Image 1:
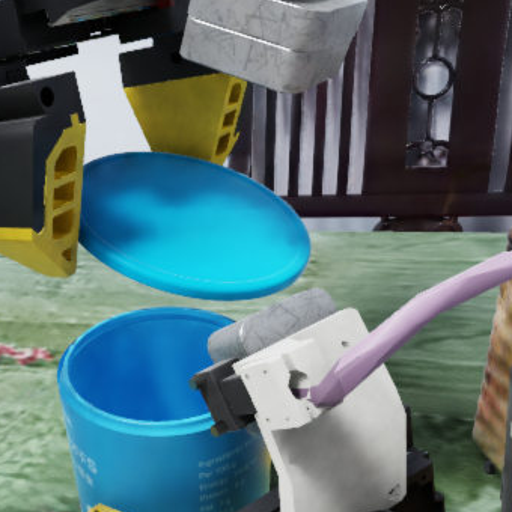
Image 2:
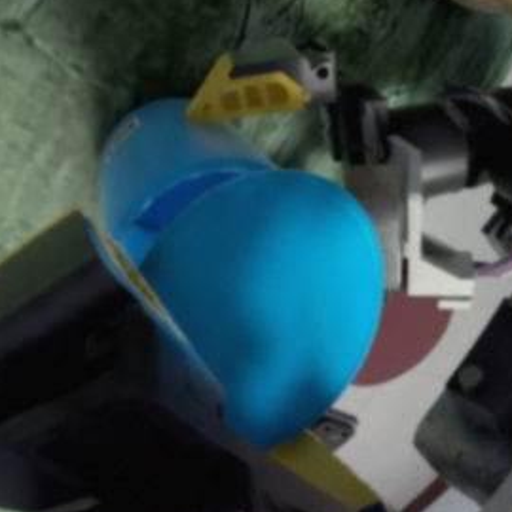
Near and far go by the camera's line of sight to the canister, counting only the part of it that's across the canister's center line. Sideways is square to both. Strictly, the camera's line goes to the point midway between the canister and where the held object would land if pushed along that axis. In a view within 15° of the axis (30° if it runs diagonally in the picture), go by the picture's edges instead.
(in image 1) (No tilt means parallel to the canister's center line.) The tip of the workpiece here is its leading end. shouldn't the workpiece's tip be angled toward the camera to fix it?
yes
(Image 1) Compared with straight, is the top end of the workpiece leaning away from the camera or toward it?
Toward
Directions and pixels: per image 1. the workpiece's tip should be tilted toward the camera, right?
yes
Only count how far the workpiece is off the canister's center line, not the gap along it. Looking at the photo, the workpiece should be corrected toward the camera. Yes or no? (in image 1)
Yes
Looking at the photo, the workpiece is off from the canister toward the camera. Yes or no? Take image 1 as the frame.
No
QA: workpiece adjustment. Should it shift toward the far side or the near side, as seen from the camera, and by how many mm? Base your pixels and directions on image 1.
Near side, 6.7 mm
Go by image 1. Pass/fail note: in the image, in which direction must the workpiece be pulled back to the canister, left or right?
Left
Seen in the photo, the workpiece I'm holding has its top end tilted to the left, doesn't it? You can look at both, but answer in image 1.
No
